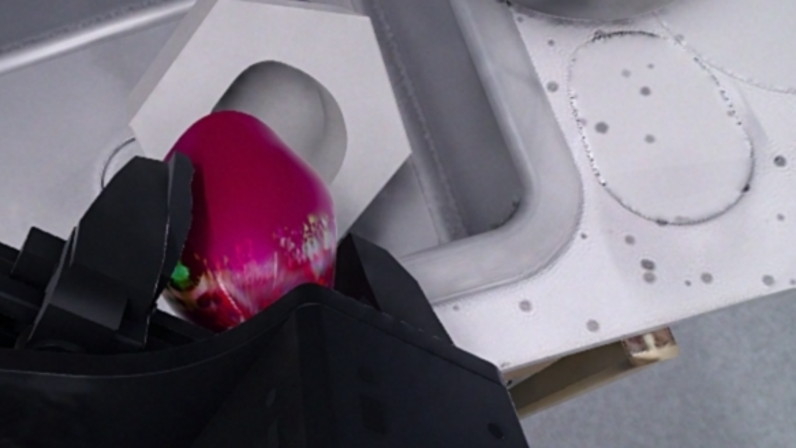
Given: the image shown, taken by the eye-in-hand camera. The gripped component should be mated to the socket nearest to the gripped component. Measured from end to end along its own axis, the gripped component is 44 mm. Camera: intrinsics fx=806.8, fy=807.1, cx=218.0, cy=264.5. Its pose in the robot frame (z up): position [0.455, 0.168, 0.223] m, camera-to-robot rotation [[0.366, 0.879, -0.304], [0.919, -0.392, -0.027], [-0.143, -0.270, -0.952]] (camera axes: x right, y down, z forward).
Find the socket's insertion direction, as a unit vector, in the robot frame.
[-0.67, 0.00, -0.74]

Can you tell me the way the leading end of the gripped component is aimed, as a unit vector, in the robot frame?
[-0.73, 0.19, -0.65]

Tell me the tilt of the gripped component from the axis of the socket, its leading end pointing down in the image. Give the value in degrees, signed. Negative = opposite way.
-10

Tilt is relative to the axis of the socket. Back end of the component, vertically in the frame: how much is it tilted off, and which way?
10°, down

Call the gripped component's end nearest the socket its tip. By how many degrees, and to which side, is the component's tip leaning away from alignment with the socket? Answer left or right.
8 degrees, right

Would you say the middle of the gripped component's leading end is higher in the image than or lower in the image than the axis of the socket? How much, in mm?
Higher, 2 mm

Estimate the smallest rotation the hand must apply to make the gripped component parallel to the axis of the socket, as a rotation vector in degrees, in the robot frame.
[-8, -6, 7]

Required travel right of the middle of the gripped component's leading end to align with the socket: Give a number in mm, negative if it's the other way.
21

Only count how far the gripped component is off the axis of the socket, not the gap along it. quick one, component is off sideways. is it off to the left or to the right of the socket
to the left

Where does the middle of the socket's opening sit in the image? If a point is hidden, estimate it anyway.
(275, 139)

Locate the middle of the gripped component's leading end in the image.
(238, 204)

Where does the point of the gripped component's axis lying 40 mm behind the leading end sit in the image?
(242, 314)

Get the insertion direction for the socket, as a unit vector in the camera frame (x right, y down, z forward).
[-0.14, -0.39, 0.91]

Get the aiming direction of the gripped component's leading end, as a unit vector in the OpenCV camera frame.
[0.00, -0.54, 0.84]

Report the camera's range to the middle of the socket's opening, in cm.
23.6 cm

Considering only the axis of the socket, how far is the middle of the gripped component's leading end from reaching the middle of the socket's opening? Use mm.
60 mm

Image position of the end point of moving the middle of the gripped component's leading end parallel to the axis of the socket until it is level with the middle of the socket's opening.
(204, 136)

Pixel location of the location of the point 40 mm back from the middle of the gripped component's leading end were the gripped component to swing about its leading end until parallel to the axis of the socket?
(276, 279)

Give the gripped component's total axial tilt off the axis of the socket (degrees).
13 degrees
